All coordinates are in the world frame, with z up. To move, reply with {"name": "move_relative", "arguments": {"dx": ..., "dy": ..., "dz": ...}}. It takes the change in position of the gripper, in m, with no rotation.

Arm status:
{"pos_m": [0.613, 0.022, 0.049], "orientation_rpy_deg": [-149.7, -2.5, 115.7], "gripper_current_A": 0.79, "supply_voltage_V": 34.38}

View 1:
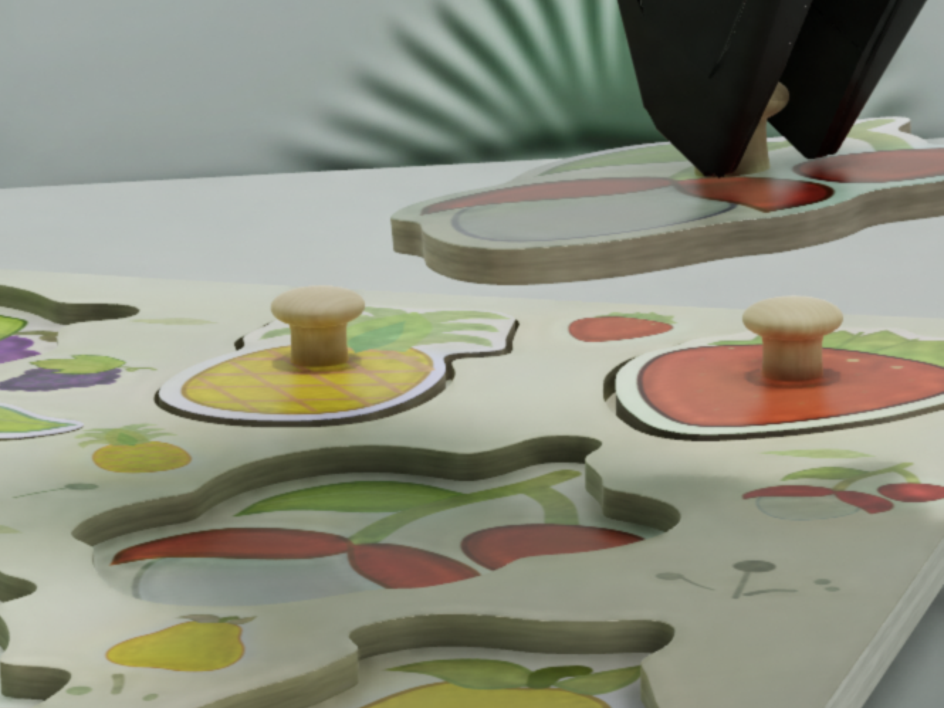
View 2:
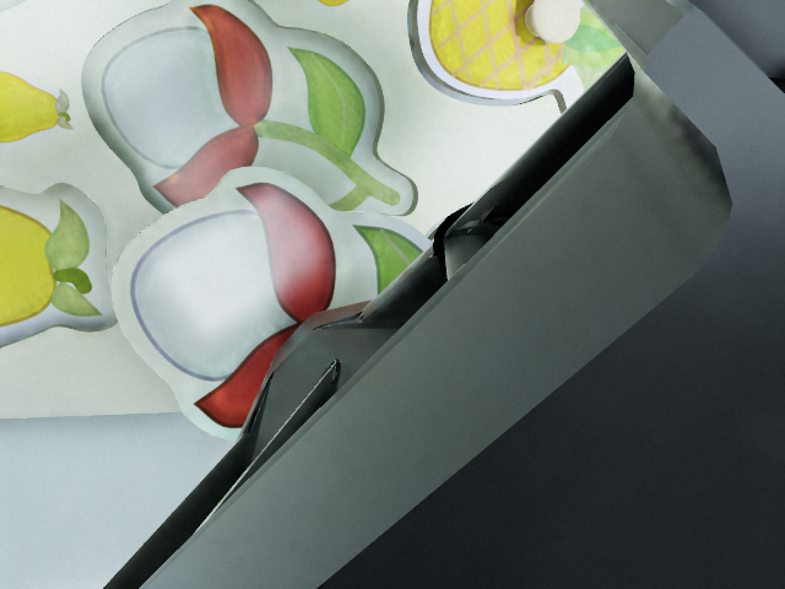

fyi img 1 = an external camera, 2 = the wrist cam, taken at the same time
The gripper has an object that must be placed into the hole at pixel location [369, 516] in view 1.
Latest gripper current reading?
0.79 A

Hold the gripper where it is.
{"name": "move_relative", "arguments": {"dx": 0.000, "dy": 0.000, "dz": 0.000}}

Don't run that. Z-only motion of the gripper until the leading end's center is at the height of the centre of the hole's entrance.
{"name": "move_relative", "arguments": {"dx": 0.000, "dy": 0.000, "dz": -0.036}}
